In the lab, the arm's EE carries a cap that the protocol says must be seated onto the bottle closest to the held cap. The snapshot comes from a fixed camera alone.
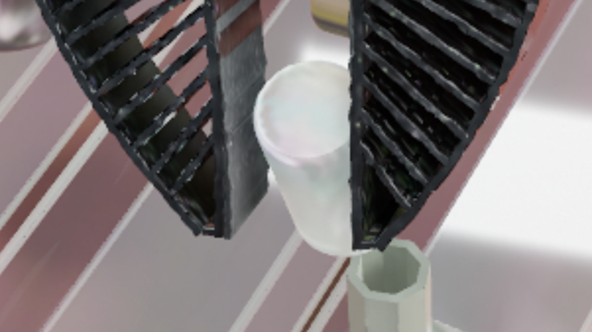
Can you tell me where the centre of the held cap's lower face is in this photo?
(348,204)

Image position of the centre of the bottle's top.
(388,269)

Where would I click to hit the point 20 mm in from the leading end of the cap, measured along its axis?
(323,142)

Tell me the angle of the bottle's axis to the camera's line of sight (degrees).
39°

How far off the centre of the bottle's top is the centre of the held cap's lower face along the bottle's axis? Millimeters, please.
8 mm

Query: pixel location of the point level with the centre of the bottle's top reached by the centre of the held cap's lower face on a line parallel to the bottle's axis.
(350,241)

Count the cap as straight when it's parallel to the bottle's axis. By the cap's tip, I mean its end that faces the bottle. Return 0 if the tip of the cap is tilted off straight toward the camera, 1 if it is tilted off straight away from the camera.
1

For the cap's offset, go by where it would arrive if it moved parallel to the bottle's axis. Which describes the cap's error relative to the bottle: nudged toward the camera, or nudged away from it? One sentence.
It's nudged away from the camera.

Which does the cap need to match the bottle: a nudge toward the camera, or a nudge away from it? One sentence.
It needs a nudge toward the camera.

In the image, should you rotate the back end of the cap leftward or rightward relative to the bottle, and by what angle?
Rightward, 8°

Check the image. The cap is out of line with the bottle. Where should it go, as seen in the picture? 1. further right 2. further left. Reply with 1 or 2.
1

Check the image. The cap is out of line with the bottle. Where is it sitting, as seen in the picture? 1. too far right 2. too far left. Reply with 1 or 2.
2

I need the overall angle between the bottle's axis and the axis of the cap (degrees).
17°
